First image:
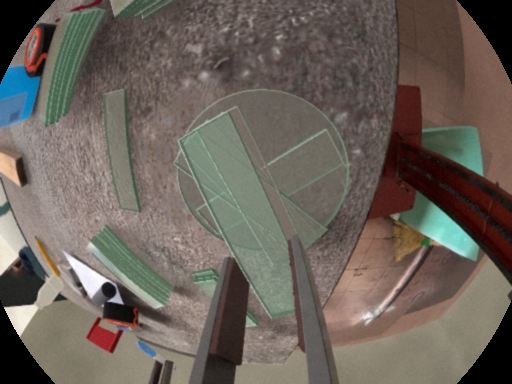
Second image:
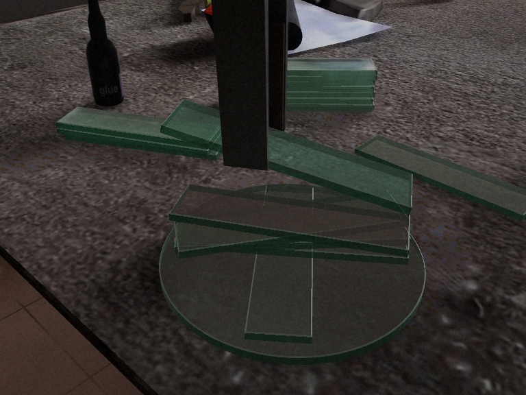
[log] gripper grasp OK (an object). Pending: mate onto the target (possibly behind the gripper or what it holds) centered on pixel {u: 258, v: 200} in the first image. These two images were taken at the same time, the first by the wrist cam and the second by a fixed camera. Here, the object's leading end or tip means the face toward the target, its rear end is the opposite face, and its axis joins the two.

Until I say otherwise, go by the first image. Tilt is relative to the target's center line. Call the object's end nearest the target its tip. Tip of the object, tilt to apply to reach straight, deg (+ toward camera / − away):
12°
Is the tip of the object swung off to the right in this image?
Yes.
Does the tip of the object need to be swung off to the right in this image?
No.
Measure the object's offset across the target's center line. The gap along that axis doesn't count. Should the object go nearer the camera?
Yes
